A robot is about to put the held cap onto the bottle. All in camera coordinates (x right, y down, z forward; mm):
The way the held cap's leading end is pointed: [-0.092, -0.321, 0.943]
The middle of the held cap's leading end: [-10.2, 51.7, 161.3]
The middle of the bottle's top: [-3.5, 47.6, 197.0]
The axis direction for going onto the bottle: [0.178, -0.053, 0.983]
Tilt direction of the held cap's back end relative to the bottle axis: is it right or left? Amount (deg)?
right, 15 degrees

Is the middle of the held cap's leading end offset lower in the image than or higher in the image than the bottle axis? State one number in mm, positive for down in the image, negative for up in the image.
2.1

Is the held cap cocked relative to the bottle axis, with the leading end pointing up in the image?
yes
